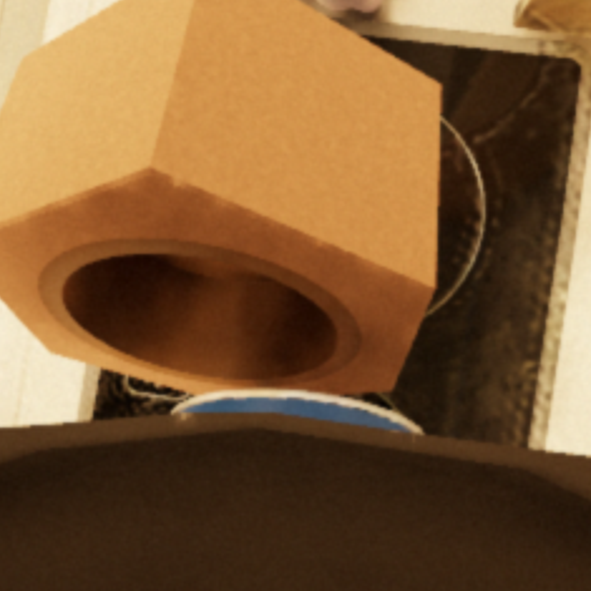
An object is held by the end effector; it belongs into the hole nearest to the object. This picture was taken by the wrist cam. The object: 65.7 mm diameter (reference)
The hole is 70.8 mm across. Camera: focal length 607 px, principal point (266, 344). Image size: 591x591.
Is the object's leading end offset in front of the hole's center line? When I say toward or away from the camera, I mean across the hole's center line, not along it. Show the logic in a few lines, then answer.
Leading end at (295, 434), hole at (201, 329)
Gap along the axis ≈ 21.3 mm
Pushed straight in, it lands at (304, 359)
Its miss has a component of 13.7 px away from the viewer
Scale that way ≈ 1.49 px/mm
Offset = 13.7 / 1.49 = 9.2 mm
So: no

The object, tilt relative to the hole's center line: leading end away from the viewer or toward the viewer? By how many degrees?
away, 1°

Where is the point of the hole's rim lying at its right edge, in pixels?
(336, 350)

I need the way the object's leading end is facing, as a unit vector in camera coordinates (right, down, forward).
[0.11, -0.90, 0.42]
